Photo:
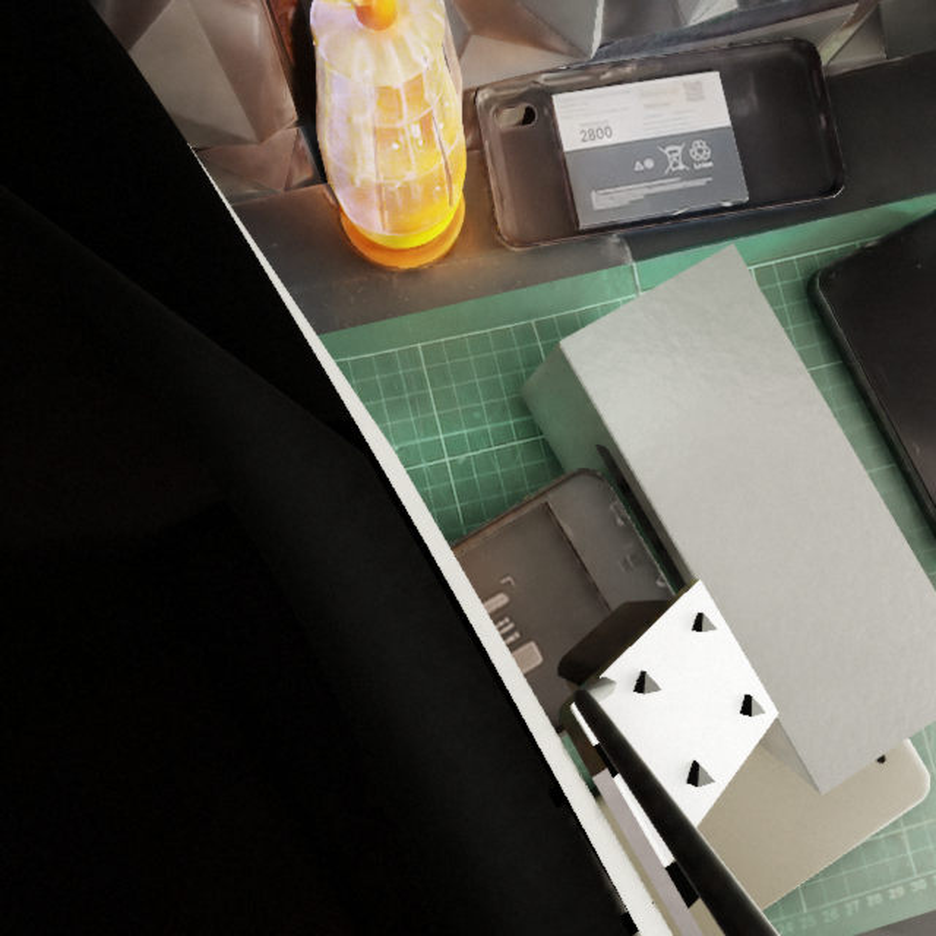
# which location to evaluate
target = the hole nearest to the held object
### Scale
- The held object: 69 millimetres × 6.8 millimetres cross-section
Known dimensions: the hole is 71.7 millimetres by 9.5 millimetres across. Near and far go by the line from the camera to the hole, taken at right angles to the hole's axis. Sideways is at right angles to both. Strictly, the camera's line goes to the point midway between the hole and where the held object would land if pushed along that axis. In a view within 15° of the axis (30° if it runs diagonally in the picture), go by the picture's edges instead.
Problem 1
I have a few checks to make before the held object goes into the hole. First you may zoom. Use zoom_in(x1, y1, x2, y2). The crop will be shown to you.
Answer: zoom_in(410, 380, 840, 810)
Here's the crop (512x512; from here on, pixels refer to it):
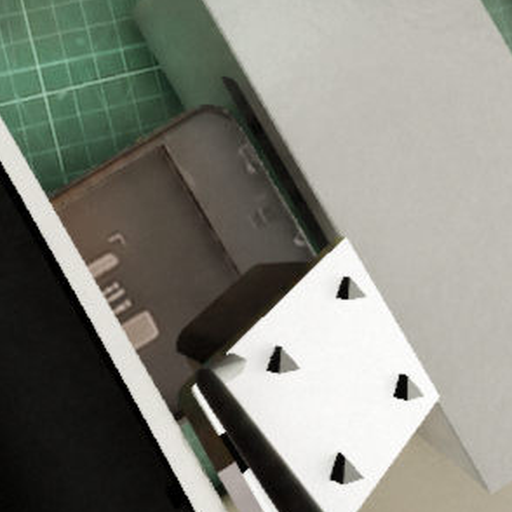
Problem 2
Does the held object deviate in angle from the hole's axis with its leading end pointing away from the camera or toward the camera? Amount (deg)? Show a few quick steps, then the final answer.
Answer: If it were straight, the held object would be seen about 74° from end-on
It's seen about 74° from end-on
Its rear end leans 74 - 74 = 0°
So: 0 degrees
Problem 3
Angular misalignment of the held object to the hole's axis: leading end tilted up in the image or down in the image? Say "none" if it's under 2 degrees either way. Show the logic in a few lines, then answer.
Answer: Leading end at (286, 202)
50 mm back along its center line: (126, 302)
If it were straight, that would be at (125, 300)
The difference has a component of 2.4 px down in the image
At about 4.04 px/mm, that's 2.4 / 4.04 = 0.6 mm
Its rear end leans asin(0.6 / 50) = 1° that way, so its leading end points up in the image
So: none
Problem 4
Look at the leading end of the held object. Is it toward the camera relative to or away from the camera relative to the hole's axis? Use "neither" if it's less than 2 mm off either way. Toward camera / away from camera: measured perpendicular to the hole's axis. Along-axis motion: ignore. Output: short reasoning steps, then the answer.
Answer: Leading end at (286, 202), hole at (295, 195)
Gap along the axis ≈ 1.4 mm
Pushed straight in, it lands at (291, 199)
Its miss has a component of 5.8 px away from the camera
Scale that way ≈ 1.13 px/mm
Offset = 5.8 / 1.13 = 5.1 mm
So: Away
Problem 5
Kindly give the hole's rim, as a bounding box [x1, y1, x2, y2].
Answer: [222, 77, 369, 315]
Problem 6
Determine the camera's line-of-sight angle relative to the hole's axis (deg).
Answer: 73
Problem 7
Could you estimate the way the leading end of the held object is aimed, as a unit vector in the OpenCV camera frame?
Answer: [0.86, -0.51, 0.08]
